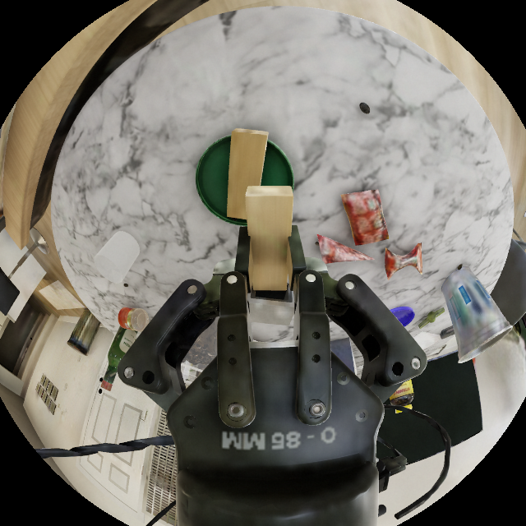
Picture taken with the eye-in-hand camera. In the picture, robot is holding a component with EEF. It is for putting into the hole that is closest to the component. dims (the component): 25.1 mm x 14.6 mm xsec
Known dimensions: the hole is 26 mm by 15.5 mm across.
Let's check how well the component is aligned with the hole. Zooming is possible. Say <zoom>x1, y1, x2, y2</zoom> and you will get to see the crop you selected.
<zoom>180, 180, 350, 350</zoom>
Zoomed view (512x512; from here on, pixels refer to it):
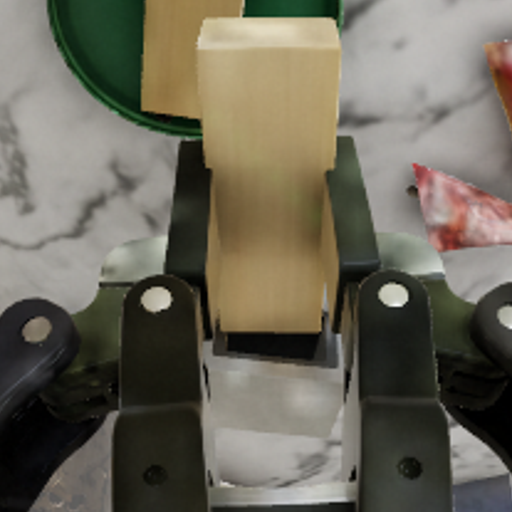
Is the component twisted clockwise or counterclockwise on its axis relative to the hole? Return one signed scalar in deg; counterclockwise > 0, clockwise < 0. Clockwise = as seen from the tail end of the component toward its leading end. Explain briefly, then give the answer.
Across its leading end, its midline runs from (222, 311) to (319, 311)
Matched to the hole, that would run from (222, 309) to (319, 313)
So it's rolled about 2° counterclockwise
=> 2
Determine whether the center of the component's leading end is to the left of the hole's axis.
yes
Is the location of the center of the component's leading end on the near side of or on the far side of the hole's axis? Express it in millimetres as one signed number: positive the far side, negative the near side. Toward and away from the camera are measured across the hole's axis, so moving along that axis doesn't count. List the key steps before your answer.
Leading end at (270, 311), hole at (276, 332)
Gap along the axis ≈ 4.7 mm
Pushed straight in, it lands at (268, 322)
Its miss has a component of 8.3 px to the far side
Scale that way ≈ 2.95 px/mm
Offset = 8.3 / 2.95 = 2.8 mm
=> 2.8
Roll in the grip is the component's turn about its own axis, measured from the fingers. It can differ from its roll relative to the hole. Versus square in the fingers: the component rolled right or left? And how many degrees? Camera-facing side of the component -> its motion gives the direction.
2° left
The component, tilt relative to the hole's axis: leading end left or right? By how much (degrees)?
7° right
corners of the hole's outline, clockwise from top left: (230, 305), (325, 315), (326, 362), (224, 350)
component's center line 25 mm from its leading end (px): (270, 239)
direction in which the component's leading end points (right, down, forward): [0.03, 0.73, 0.69]
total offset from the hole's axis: 3.9 mm
